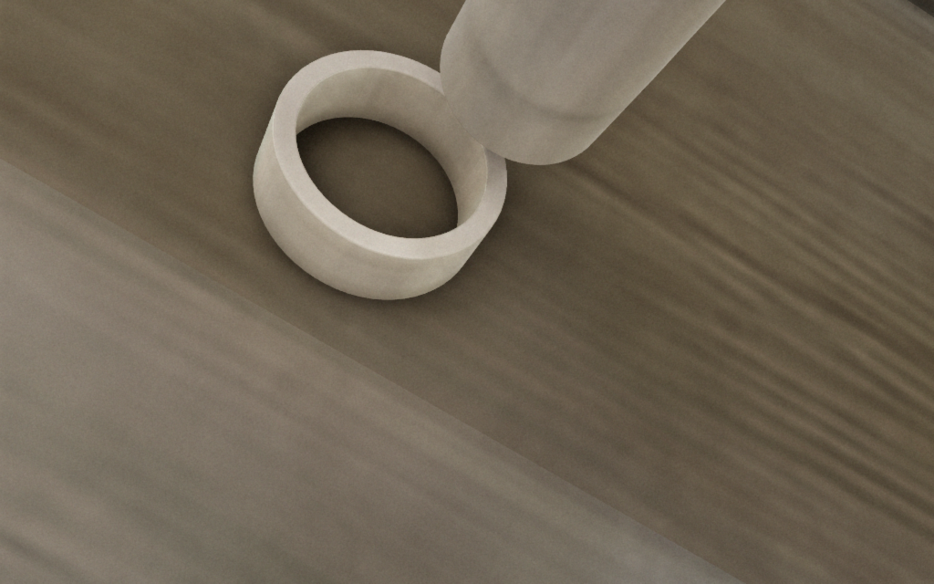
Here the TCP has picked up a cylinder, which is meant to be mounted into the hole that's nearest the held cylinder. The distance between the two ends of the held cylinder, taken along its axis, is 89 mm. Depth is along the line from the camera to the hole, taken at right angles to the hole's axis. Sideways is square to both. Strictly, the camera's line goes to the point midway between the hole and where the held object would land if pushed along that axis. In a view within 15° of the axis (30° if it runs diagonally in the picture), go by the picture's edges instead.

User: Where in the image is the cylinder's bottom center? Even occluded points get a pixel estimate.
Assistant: (524, 82)

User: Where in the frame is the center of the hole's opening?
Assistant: (394, 149)

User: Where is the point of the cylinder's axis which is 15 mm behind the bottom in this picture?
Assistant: (560, 34)

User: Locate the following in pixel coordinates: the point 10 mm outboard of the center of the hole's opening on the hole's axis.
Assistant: (415, 112)

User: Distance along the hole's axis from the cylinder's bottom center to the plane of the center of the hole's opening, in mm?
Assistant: 13 mm

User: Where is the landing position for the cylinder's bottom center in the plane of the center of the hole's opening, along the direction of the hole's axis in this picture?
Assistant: (492, 129)

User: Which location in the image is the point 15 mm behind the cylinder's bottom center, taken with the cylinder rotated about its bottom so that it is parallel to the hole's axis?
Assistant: (565, 21)

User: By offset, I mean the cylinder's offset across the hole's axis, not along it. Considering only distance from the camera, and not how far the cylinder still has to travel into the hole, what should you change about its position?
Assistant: Move it closer to the camera

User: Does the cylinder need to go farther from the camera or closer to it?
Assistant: Closer to the camera, by 15 mm.

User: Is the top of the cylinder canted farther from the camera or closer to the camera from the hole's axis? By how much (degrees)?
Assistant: 11 deg closer

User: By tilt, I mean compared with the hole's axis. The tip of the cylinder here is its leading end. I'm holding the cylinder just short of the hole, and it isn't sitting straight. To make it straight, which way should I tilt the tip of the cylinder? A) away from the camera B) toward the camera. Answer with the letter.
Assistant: B
